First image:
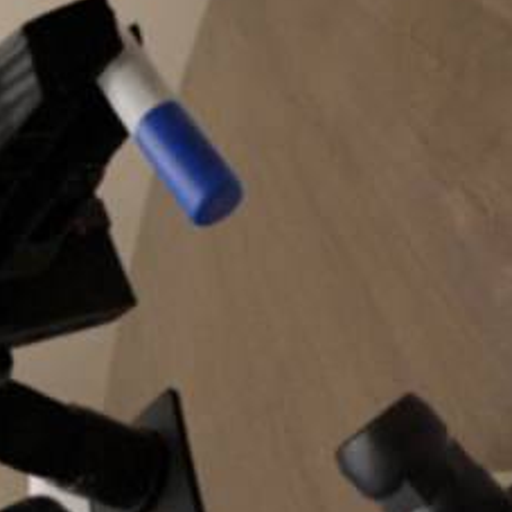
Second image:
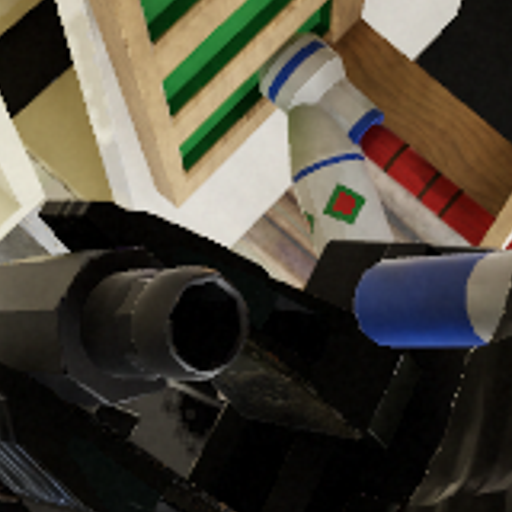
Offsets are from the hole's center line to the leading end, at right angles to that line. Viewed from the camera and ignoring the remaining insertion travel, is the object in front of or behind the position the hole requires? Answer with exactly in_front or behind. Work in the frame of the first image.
behind
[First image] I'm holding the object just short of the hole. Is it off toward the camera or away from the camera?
It's off away from the camera.
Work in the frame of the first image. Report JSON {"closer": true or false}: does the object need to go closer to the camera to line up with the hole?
{"closer": true}
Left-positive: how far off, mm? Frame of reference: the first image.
-2 mm
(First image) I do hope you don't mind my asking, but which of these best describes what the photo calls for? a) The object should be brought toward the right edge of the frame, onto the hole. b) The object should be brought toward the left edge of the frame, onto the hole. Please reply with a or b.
b
